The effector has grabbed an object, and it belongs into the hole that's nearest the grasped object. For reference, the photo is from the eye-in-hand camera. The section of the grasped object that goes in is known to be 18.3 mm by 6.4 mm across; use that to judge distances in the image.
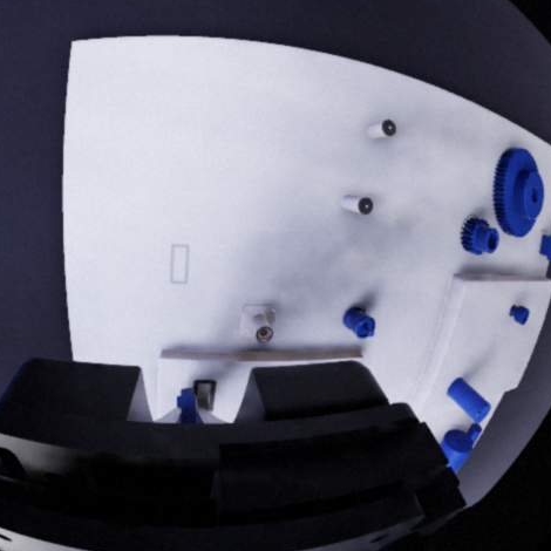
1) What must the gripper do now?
Tilt the object's rear end 7.9° farther from the camera, pivoting on its leading end. Roll it 12.2° clockwise, as seen from its rear end. Shift the object 0.008 m right and 0.001 m farther from the camera. Then slide it straight in.
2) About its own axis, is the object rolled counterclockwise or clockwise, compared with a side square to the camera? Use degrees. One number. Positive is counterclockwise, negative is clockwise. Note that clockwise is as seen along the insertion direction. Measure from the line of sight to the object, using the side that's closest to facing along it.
9.8
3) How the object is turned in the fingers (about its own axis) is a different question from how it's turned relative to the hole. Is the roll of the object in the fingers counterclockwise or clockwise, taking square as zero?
counterclockwise
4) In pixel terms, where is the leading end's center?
(189, 402)
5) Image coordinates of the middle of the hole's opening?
(203, 397)
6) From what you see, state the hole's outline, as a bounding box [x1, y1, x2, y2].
[195, 383, 212, 410]
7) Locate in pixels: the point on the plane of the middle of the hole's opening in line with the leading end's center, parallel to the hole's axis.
(189, 396)
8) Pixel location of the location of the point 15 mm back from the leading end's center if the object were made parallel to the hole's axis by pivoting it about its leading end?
(189, 420)
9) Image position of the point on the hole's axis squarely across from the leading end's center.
(203, 402)
